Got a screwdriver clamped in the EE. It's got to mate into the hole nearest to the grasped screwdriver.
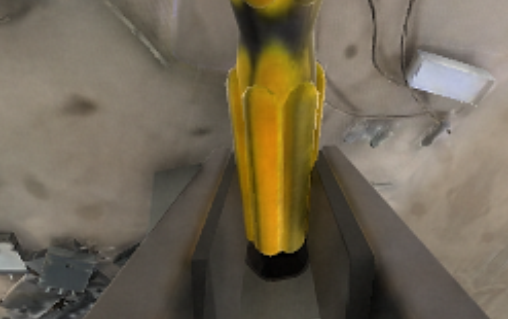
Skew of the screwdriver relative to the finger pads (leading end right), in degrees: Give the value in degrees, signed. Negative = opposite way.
-0.6
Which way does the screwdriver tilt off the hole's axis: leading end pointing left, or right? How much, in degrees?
6.4° left
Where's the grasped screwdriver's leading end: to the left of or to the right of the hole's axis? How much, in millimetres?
0 mm
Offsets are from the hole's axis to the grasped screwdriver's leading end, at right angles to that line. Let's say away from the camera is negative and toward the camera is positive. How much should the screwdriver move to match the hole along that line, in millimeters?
-2 mm
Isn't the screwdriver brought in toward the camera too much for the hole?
Yes
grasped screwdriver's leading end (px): (276, 234)
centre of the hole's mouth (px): (279, 250)
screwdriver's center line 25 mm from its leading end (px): (276, 169)
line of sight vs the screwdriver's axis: 37.9°
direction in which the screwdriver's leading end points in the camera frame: [-0.01, 0.63, 0.77]
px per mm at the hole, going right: 3.2
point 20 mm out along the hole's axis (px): (271, 208)
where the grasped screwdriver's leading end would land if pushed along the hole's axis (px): (280, 255)
